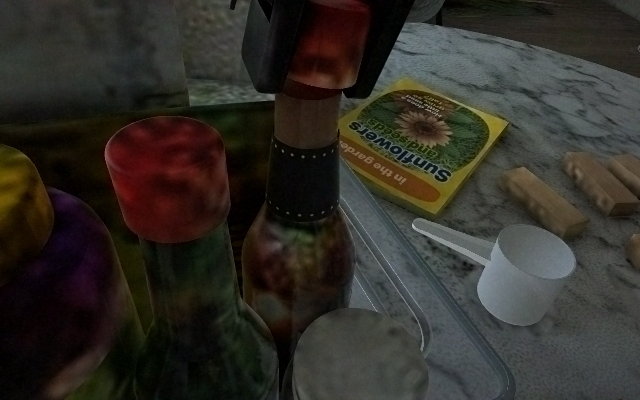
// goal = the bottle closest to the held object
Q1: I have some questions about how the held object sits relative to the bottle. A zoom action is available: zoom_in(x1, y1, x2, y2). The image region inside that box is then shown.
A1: zoom_in(220, 0, 420, 200)
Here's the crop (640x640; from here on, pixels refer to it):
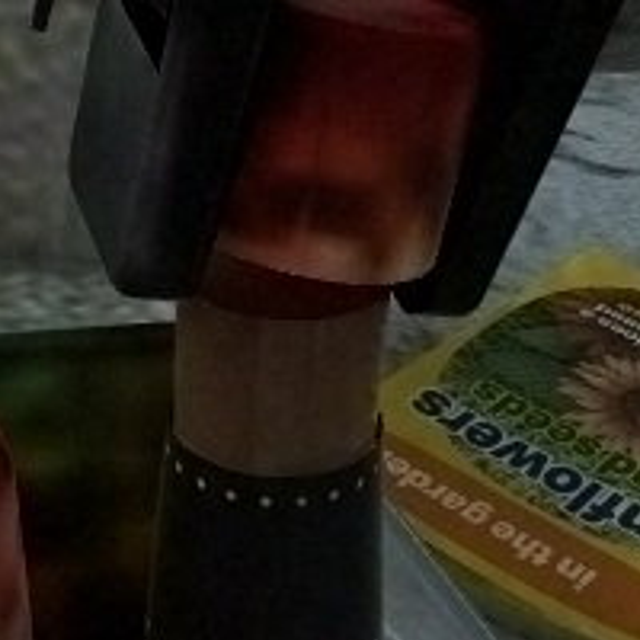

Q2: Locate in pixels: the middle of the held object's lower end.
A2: (302, 226)

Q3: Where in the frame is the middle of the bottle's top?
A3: (284, 267)

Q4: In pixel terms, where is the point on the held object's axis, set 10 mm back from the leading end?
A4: (326, 119)

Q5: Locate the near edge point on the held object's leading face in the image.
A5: (302, 277)

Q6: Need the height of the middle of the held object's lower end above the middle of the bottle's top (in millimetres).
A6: 5.6

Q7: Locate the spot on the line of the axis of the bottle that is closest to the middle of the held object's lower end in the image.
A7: (287, 212)

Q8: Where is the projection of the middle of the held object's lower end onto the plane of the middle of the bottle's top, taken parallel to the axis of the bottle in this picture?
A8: (299, 281)

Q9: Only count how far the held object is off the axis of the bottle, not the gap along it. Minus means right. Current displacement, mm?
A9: -1.6 mm

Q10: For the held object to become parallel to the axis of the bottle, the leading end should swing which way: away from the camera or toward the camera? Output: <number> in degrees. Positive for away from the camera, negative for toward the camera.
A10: 5

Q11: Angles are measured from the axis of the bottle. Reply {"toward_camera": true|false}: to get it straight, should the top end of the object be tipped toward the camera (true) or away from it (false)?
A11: {"toward_camera": true}

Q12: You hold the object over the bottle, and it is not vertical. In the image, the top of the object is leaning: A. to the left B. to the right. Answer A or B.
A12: B

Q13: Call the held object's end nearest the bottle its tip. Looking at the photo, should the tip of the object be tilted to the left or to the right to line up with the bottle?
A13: To the right.

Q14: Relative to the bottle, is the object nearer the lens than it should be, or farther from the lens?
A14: Nearer
